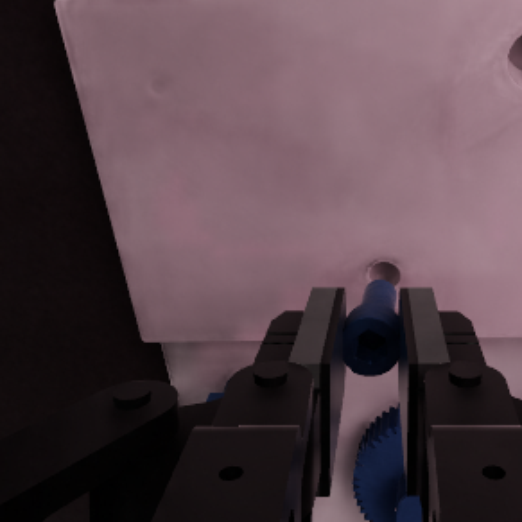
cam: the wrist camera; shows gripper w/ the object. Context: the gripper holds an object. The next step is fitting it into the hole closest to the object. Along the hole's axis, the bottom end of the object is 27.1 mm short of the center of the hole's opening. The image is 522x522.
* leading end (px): (380, 294)
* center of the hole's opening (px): (384, 275)
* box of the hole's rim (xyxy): [369, 262, 399, 288]
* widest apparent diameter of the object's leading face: 34 px
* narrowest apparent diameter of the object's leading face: 32 px
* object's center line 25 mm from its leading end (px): (370, 343)
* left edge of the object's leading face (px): (364, 291)
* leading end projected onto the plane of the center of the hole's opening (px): (392, 233)
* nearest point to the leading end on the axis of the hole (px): (371, 341)
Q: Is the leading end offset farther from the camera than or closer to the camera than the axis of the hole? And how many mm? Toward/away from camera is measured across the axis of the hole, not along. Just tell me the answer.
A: closer, 13.7 mm
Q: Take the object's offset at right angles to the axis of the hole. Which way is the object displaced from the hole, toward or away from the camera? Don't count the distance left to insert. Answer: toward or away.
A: toward
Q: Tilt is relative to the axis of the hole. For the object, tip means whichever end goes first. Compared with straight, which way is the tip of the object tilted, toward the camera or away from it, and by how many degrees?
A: Away from the camera, 14°
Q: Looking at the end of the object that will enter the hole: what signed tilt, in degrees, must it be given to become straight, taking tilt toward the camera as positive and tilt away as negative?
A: 14°
